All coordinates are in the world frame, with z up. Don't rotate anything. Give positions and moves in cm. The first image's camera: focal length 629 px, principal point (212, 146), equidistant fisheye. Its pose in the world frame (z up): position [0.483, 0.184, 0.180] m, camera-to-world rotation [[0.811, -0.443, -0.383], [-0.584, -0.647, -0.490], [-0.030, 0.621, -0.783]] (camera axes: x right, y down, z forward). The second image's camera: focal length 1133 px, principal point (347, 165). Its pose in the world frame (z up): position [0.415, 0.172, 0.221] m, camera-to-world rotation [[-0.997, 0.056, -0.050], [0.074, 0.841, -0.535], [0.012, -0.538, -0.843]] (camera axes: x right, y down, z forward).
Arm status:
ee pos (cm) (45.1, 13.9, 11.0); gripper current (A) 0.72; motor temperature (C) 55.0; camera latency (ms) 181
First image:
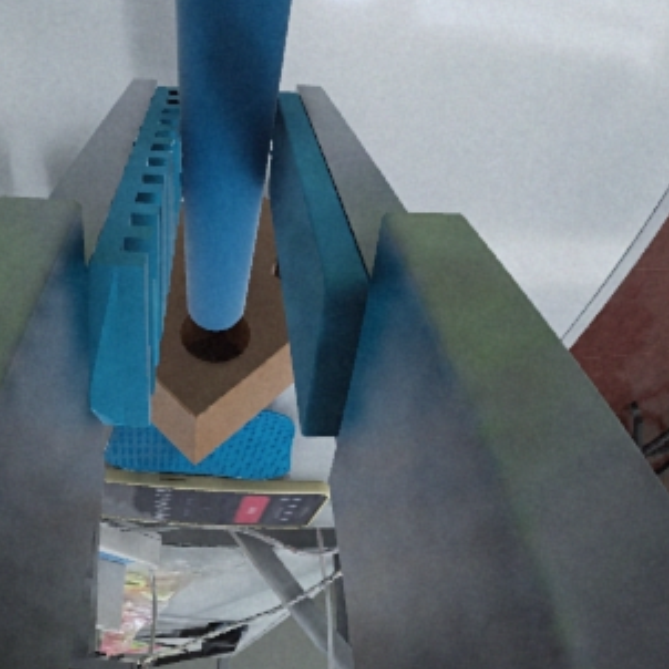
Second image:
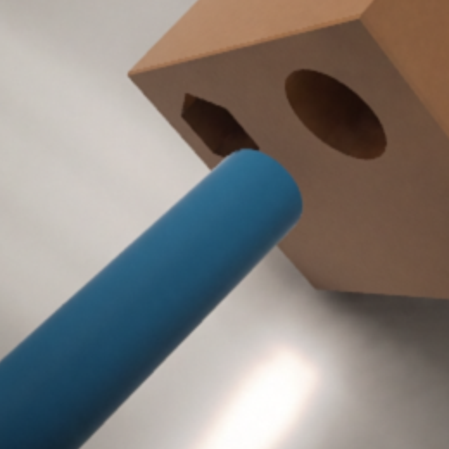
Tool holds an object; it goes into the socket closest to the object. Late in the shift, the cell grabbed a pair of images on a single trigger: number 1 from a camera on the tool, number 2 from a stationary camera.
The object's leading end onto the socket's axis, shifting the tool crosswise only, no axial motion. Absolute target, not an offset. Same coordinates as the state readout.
(45.1, 13.9, 10.6)
